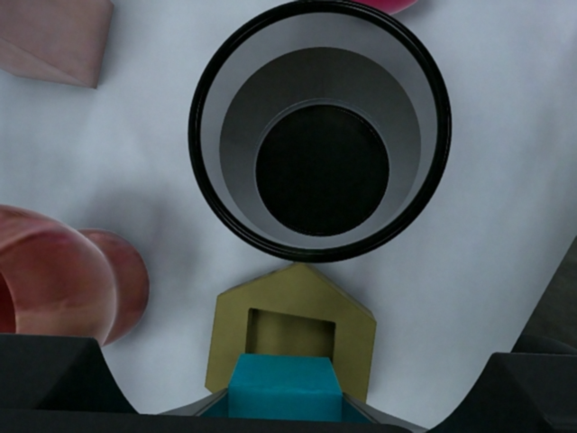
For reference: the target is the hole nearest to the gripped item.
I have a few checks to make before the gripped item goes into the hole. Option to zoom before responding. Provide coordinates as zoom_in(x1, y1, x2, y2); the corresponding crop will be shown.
zoom_in(190, 193, 430, 433)
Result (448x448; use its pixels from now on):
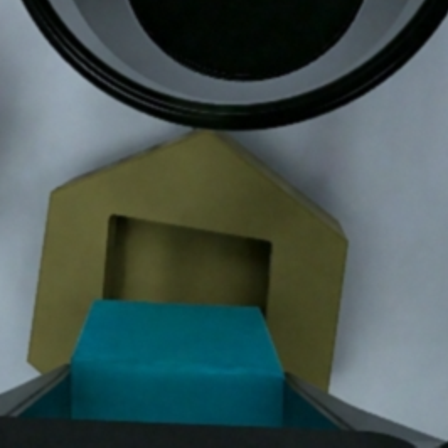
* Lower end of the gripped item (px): [175, 379]
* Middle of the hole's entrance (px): [183, 303]
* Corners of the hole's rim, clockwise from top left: [110, 213], [279, 242], [259, 396], [89, 363]
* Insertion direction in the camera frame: [0.11, 0.03, 0.99]
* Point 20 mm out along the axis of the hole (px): [174, 331]
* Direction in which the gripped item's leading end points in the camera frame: [-0.04, 0.05, 1.00]
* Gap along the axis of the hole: 20.1 mm
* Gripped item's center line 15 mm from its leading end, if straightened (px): [168, 409]
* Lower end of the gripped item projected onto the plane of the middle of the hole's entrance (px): [184, 346]
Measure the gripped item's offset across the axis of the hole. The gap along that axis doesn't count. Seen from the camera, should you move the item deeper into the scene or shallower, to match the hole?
Shallower
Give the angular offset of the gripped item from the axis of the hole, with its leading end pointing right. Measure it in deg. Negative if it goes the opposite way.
-8
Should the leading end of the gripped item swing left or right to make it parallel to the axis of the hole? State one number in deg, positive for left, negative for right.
-8
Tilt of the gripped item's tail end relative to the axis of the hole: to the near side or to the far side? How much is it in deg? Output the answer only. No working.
4° to the near side
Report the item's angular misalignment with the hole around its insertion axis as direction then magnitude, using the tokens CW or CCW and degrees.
CCW 4
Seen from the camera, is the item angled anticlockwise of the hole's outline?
Yes
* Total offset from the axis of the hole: 12.3 mm
